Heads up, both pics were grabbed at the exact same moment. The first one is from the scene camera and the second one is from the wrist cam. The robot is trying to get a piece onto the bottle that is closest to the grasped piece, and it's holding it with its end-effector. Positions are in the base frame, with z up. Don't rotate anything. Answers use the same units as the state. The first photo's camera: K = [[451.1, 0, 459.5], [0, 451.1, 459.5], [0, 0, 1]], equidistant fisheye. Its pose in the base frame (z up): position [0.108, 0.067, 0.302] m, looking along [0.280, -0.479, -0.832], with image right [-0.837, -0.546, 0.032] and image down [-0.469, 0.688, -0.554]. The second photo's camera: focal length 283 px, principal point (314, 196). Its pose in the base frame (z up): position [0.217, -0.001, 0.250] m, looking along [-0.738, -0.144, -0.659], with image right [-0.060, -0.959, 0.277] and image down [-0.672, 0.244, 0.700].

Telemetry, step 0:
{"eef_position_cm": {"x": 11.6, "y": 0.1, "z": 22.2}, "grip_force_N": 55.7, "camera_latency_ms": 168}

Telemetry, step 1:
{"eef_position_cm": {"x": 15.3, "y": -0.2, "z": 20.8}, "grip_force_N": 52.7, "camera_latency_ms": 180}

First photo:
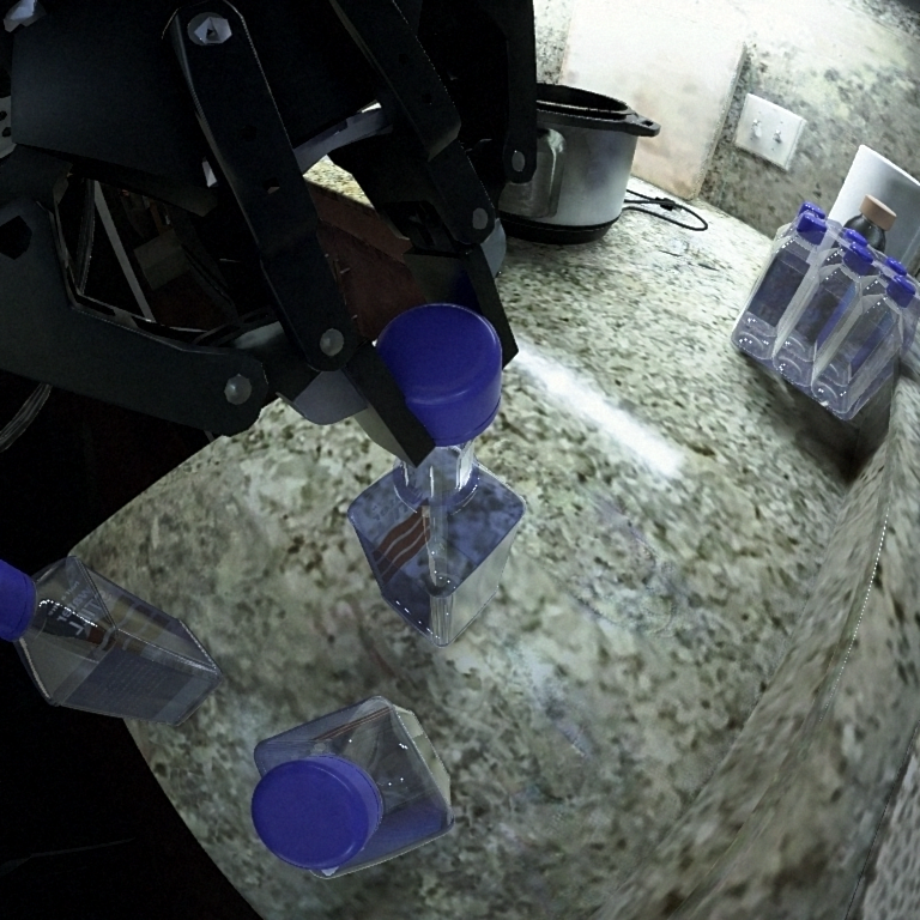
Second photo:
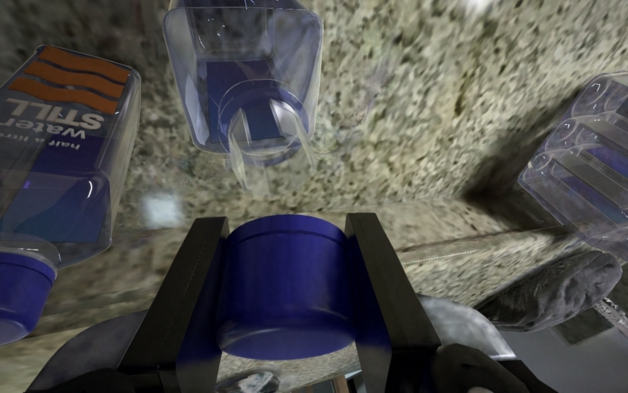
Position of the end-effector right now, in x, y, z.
{"x": 15.3, "y": -0.2, "z": 20.8}

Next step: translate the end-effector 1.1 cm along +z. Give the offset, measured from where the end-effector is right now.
{"x": 0.0, "y": 0.0, "z": 1.1}

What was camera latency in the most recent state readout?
180 ms

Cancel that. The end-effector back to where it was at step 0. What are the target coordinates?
{"x": 11.6, "y": 0.1, "z": 22.2}
